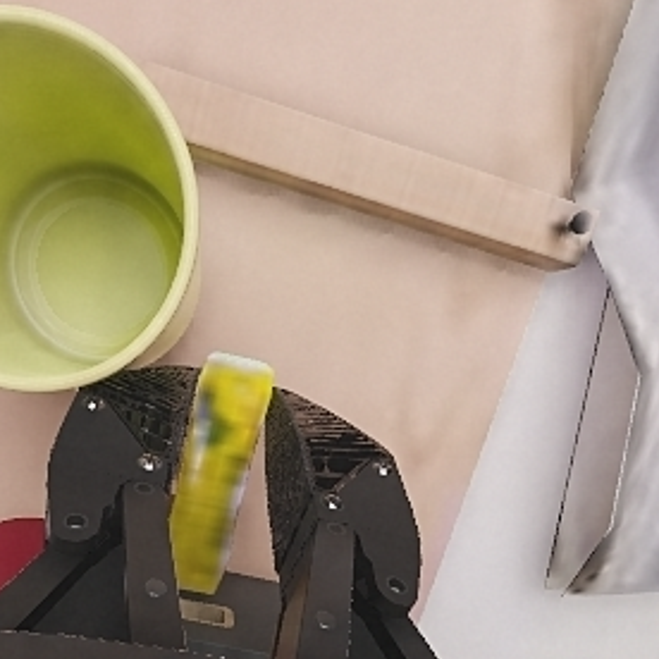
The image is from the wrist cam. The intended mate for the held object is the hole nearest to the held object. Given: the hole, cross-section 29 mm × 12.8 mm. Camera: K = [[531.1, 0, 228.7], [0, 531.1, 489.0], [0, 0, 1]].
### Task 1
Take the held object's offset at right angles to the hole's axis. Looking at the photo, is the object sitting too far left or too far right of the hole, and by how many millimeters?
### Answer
Too far left, 1.7 mm

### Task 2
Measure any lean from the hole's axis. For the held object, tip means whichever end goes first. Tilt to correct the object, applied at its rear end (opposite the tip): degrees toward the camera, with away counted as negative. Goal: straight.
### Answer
-15.2°

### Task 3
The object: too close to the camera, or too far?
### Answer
Too far

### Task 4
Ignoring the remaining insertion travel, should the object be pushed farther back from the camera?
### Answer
No.
